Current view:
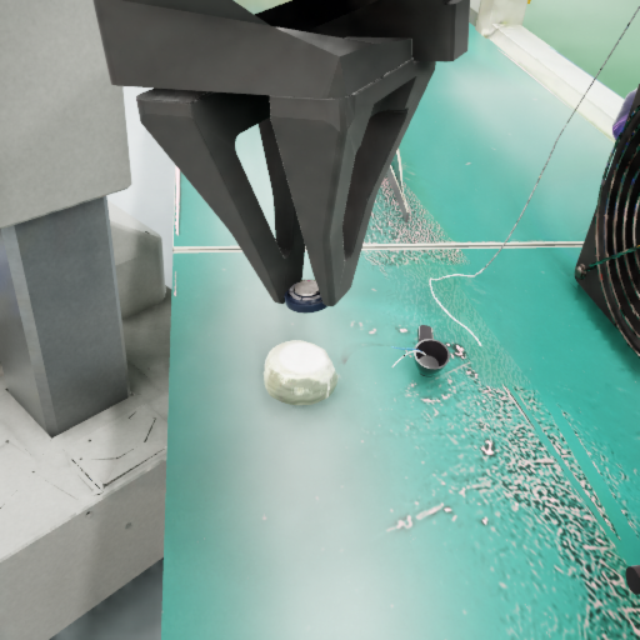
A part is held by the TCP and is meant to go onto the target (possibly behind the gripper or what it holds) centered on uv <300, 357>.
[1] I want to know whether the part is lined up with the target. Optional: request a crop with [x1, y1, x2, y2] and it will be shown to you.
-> [210, 250, 410, 450]
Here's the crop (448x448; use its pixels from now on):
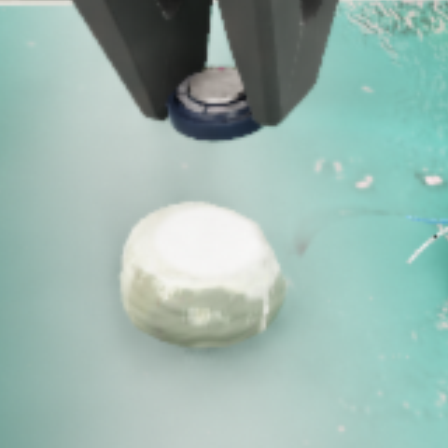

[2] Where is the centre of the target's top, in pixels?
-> (201, 240)

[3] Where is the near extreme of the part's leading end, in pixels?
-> (219, 141)

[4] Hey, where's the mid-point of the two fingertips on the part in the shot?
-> (229, 104)

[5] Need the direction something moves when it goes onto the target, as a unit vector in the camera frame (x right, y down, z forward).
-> [-0.07, 0.80, 0.60]

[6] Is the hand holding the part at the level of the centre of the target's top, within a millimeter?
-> No

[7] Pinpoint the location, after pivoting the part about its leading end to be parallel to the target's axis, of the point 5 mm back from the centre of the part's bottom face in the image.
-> (224, 83)

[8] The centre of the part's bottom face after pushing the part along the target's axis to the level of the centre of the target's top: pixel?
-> (210, 262)

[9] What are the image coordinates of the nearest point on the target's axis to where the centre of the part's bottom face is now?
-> (212, 90)

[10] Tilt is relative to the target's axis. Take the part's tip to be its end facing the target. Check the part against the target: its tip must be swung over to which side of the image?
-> Left

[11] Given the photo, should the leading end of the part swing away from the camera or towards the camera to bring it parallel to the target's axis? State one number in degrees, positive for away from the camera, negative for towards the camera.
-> 2

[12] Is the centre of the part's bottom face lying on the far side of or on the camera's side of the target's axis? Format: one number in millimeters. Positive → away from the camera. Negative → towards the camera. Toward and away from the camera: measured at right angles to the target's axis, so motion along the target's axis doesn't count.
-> -5.4

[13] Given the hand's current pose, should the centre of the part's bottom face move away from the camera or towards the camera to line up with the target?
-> Away
